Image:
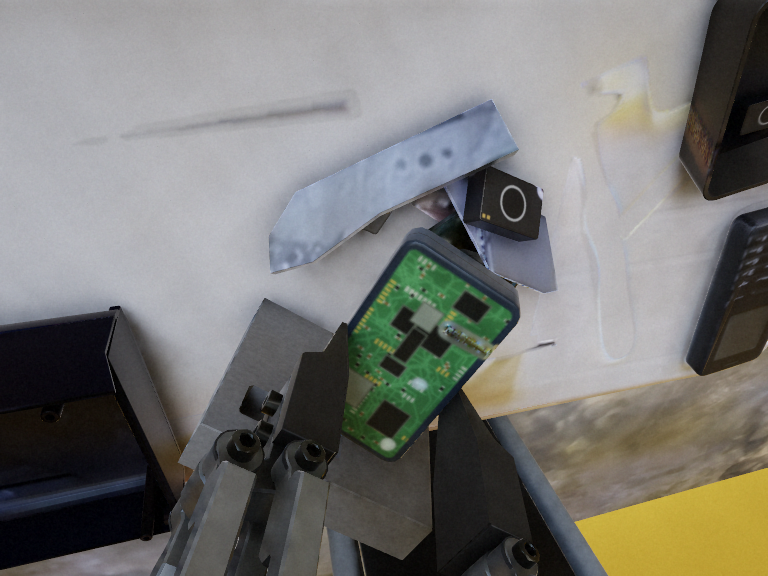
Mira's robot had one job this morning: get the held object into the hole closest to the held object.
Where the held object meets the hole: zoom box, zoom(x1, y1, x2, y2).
zoom(90, 156, 510, 576)
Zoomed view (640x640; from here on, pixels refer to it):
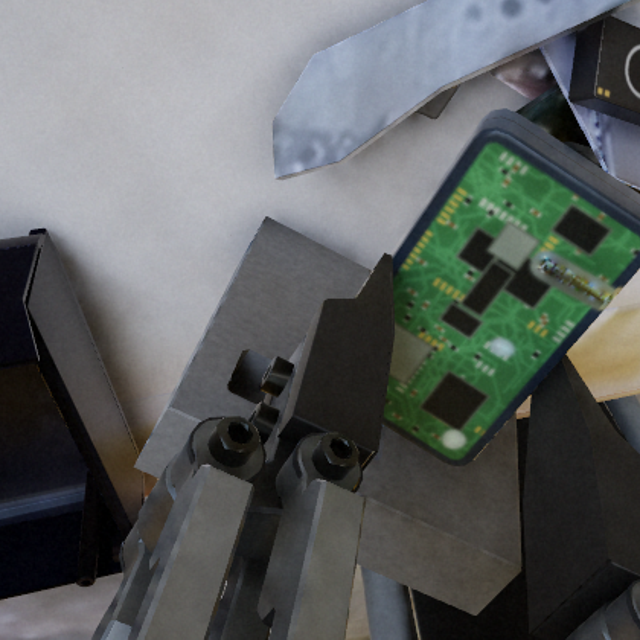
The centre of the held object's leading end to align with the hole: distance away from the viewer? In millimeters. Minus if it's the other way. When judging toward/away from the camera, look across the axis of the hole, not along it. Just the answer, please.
7.2
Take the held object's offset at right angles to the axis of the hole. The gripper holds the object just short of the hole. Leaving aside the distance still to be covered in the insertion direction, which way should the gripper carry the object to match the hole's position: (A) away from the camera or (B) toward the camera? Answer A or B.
A
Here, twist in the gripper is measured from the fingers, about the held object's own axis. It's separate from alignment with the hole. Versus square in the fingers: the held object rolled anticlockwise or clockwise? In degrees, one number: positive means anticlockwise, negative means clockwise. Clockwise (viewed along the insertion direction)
-10
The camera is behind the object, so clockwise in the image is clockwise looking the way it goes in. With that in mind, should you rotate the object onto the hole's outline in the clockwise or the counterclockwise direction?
Rotate it in the counterclockwise direction.
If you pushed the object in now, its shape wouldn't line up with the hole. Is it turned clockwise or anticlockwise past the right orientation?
It's turned clockwise past it.
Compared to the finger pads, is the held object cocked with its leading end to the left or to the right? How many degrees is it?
0 degrees
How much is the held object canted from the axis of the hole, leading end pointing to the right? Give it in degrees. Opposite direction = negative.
0
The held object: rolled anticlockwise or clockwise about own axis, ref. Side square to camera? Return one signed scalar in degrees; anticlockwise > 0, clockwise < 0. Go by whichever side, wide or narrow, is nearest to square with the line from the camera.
10
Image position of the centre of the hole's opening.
(311, 403)
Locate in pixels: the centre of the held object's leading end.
(393, 408)
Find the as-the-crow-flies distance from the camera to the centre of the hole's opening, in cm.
20.7 cm
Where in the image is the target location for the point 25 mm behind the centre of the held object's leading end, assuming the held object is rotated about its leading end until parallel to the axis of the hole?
(450, 334)
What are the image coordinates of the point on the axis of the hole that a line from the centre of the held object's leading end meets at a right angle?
(348, 350)
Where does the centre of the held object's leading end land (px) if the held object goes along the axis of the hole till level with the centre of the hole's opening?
(352, 461)
